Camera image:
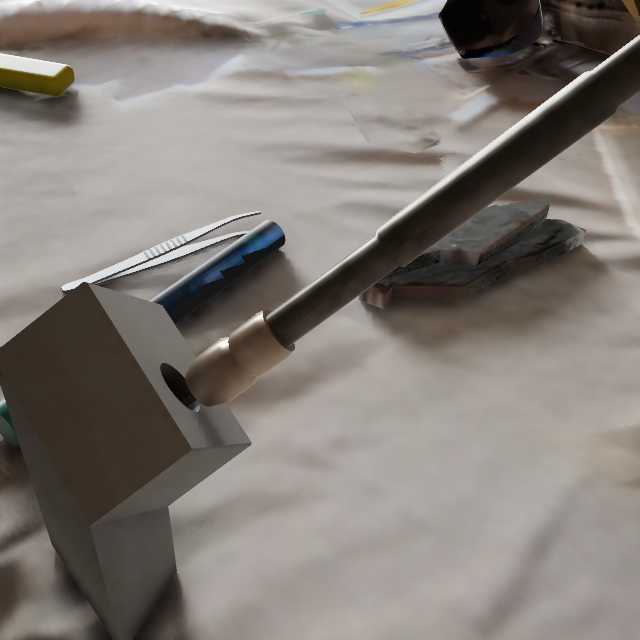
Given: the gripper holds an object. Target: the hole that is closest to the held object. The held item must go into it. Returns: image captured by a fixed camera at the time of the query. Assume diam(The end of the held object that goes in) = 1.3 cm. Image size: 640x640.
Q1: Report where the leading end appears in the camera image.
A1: (196,391)
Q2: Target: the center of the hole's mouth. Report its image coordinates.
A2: (180,387)
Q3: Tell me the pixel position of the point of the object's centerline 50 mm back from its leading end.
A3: (363,268)
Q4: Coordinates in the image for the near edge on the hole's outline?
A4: (172,392)
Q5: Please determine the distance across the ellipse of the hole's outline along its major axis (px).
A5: 60 px
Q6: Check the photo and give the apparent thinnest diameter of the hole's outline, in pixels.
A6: 19 px
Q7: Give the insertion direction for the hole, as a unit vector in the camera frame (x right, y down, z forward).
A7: [-0.79, 0.60, 0.13]
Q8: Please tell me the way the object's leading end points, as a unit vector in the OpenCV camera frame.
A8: [-0.78, 0.57, 0.27]
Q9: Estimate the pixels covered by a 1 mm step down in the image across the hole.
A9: 4.3
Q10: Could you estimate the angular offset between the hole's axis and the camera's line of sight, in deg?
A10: 72°
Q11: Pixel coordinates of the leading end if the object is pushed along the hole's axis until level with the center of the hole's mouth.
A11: (193,393)
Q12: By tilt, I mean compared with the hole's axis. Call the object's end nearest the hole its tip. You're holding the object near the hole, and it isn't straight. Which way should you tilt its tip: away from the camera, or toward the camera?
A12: toward
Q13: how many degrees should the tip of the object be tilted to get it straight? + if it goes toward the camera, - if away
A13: +8°
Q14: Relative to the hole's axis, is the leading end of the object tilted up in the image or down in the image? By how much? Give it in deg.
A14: 0°
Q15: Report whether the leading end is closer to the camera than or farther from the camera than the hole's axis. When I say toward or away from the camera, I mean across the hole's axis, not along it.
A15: Farther
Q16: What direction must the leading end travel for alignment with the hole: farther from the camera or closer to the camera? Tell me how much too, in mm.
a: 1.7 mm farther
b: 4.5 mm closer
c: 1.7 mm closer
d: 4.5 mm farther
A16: b
